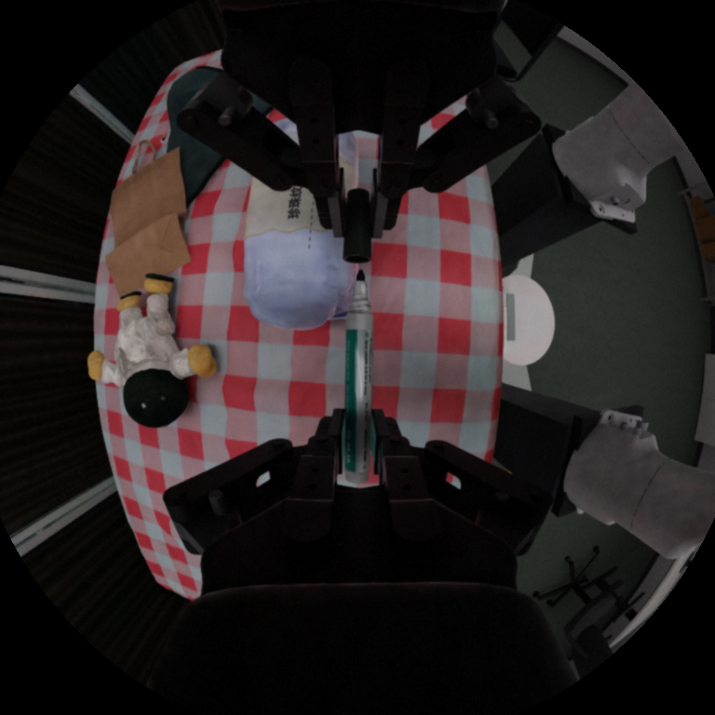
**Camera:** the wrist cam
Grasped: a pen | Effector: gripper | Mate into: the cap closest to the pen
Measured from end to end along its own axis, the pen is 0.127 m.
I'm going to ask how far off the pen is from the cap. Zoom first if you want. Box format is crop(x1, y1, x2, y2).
crop(310, 240, 410, 340)
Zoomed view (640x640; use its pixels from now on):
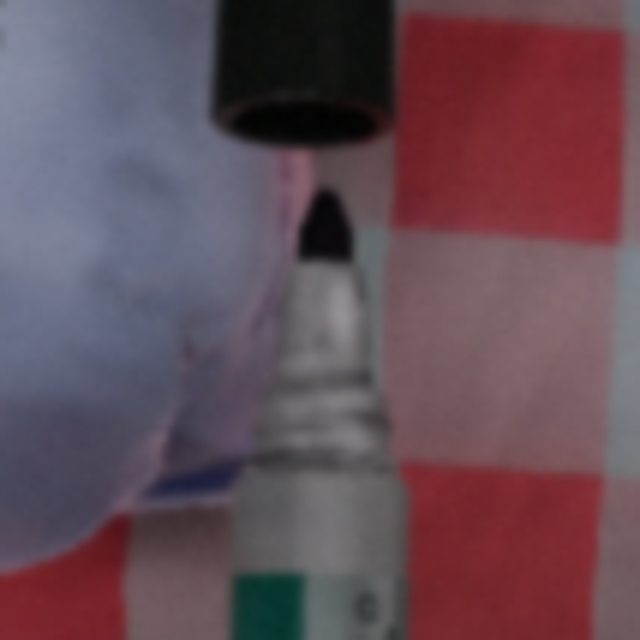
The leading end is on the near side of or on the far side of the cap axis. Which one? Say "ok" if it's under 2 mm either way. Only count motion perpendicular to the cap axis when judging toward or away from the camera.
Far side
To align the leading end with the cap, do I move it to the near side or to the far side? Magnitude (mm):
Near side, 7.2 mm
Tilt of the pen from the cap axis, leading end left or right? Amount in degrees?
Right, 0.2°
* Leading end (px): (326, 189)
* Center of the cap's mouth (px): (304, 123)
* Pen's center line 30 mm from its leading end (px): (321, 516)
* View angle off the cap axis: 72.6°
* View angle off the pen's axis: 74.2°
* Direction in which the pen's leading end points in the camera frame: [0.02, -1.00, -0.05]
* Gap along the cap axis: 4.0 mm
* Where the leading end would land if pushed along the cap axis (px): (326, 147)
